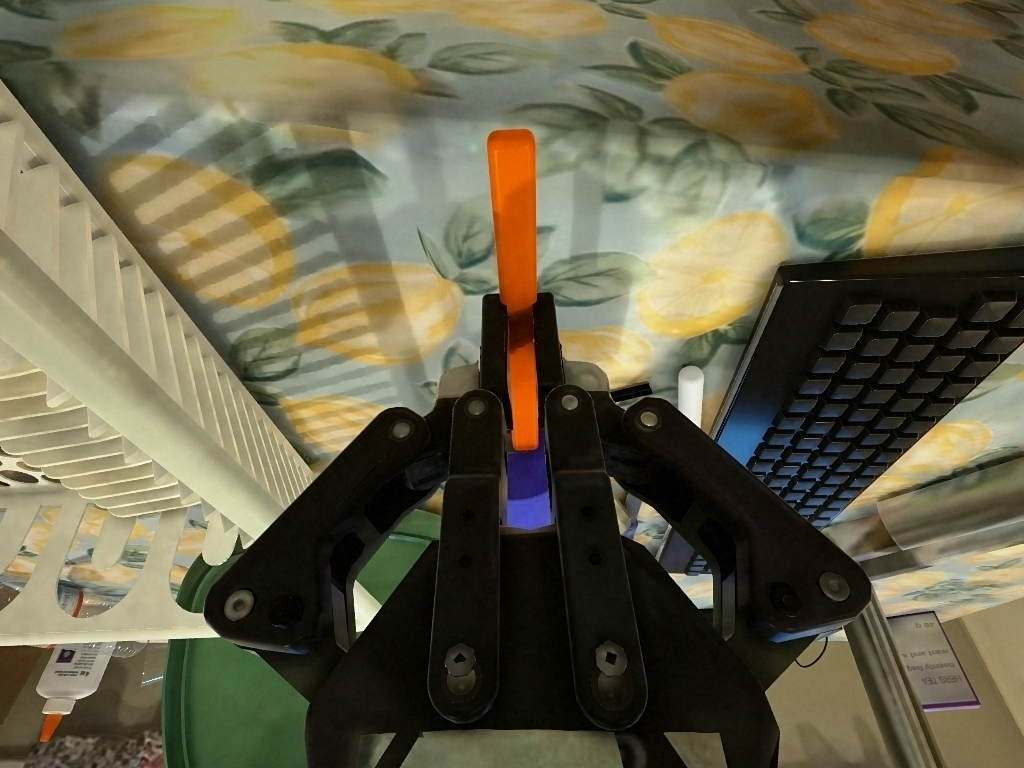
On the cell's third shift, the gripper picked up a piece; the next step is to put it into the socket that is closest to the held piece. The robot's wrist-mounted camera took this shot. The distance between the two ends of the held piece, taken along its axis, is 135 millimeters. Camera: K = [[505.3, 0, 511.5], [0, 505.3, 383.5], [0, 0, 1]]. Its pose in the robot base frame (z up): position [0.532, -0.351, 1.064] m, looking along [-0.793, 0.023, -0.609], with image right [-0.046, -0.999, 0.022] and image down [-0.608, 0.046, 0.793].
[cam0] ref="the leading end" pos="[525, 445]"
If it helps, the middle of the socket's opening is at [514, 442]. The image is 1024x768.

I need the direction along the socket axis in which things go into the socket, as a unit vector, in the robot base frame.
[-1.00, 0.00, 0.00]
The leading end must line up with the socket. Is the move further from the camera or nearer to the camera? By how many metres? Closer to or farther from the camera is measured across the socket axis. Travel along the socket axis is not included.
0.0020 m further
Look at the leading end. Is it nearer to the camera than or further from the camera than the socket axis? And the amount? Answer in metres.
0.0020 m nearer
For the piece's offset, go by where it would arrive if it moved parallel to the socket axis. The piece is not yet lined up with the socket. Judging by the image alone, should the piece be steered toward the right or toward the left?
Toward the left
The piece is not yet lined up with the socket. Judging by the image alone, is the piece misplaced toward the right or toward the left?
Toward the right
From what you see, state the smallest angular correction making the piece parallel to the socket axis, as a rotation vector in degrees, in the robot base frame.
[0, 0, 0]
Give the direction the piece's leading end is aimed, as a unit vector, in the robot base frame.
[-1.00, 0.00, 0.00]
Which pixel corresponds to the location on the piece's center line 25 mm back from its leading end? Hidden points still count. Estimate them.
[524, 412]
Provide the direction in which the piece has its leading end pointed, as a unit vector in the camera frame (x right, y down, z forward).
[0.05, 0.61, 0.79]
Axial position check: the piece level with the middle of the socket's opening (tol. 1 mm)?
Yes
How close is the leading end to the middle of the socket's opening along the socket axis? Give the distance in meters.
0.0006 m
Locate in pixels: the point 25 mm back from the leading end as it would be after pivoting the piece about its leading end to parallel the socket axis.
[524, 412]
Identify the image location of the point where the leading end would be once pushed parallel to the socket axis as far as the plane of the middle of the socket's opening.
[525, 446]
